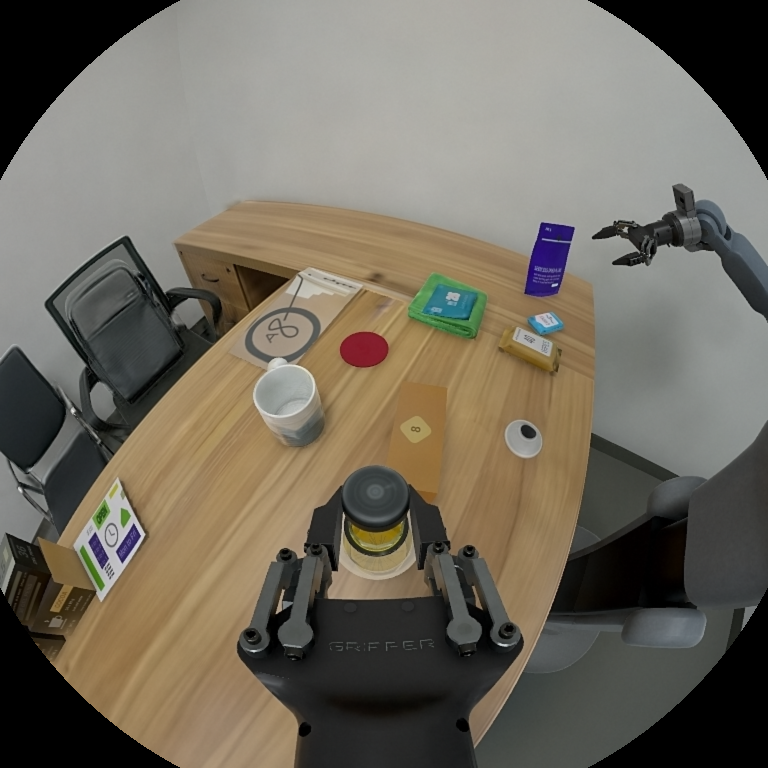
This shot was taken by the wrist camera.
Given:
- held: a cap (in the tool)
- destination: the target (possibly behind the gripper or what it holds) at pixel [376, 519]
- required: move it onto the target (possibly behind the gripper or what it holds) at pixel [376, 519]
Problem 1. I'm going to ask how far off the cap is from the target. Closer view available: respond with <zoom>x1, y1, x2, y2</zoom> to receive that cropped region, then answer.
<zoom>300, 430, 440, 570</zoom>
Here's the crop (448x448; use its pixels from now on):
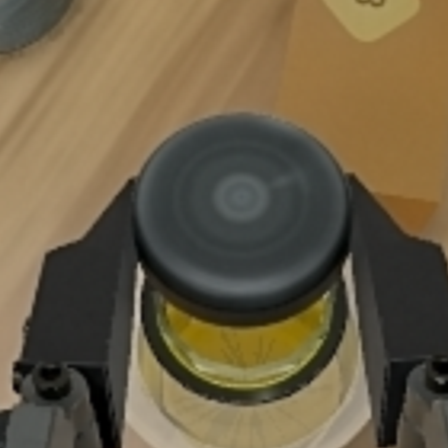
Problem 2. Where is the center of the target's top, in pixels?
(244, 286)
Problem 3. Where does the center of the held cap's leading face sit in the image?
(242, 229)
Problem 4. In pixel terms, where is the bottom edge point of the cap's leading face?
(240, 330)
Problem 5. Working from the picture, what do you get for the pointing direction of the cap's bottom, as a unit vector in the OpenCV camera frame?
[-0.01, 0.75, 0.66]
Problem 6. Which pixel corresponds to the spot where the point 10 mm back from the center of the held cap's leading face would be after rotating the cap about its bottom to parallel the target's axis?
(241, 216)
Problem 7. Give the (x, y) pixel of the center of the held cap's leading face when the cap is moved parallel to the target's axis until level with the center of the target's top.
(242, 235)
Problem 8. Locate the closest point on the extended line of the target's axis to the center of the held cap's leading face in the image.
(244, 281)
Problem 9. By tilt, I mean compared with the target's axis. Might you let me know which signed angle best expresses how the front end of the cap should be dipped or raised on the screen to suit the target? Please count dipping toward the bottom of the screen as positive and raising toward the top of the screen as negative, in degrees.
-11.4°
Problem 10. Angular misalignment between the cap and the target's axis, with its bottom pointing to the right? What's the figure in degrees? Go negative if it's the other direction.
0.1
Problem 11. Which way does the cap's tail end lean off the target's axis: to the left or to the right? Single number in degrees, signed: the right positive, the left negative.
-0.1
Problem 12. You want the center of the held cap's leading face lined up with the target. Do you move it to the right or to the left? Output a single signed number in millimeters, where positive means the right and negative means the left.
0.4
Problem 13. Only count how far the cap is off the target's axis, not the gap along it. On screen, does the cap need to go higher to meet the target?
No
